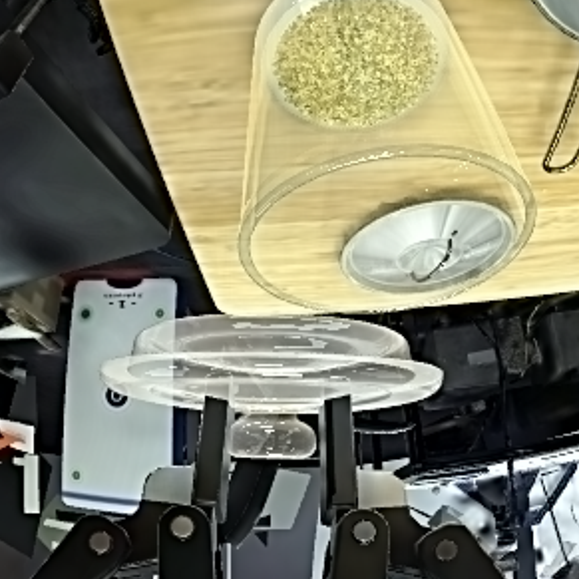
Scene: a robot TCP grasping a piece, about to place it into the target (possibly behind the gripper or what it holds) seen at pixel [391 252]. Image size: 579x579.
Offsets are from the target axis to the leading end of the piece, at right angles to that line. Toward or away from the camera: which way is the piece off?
Away from the camera

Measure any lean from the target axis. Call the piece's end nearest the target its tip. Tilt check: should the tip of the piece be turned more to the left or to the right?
left

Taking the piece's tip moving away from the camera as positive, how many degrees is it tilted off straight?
-8°

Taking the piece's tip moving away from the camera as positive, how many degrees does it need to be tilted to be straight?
8°
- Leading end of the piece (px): [271, 348]
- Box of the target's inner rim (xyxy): [249, 158, 528, 310]
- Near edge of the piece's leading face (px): [246, 310]
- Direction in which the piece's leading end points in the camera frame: [0.02, -0.88, 0.48]
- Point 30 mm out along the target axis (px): [404, 353]

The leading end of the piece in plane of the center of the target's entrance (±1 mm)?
No
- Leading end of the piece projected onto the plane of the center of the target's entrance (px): [271, 277]
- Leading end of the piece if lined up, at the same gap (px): [401, 326]
